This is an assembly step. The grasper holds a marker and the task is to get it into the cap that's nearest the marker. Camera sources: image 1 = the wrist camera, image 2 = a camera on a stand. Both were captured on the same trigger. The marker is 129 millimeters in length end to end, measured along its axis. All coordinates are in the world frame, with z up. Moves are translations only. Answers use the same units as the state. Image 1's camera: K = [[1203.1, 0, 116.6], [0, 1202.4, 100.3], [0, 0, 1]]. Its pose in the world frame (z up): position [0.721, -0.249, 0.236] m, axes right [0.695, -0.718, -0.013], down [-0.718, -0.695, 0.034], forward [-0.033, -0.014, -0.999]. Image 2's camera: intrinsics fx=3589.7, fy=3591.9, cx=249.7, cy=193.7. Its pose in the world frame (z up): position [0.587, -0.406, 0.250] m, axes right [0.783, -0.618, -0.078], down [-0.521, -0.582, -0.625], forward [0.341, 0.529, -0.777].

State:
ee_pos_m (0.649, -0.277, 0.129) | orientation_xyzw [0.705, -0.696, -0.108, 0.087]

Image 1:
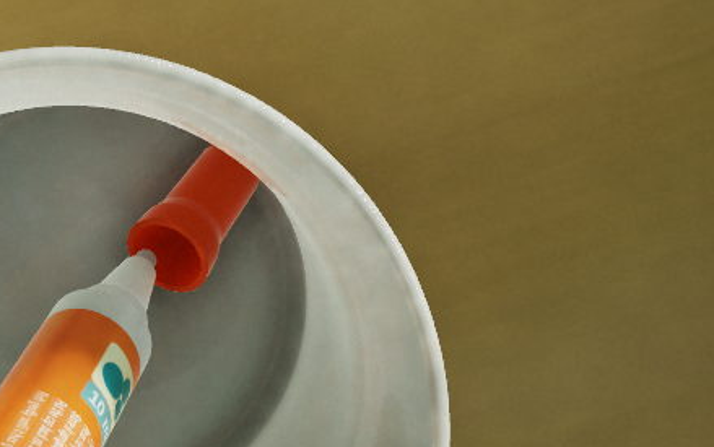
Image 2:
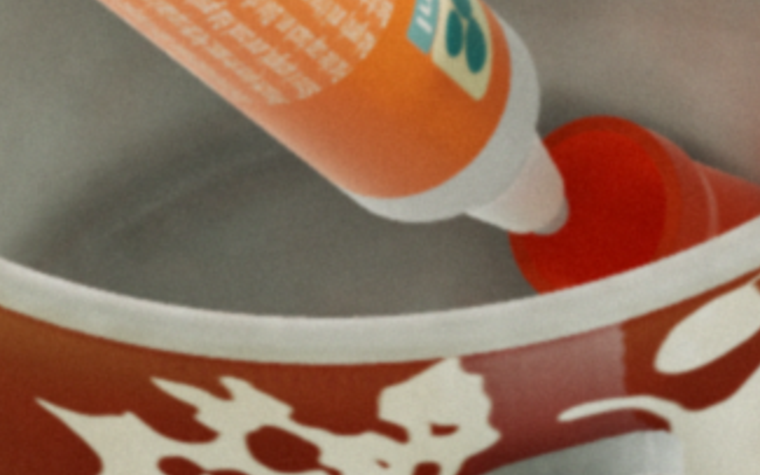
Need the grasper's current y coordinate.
-0.277 m
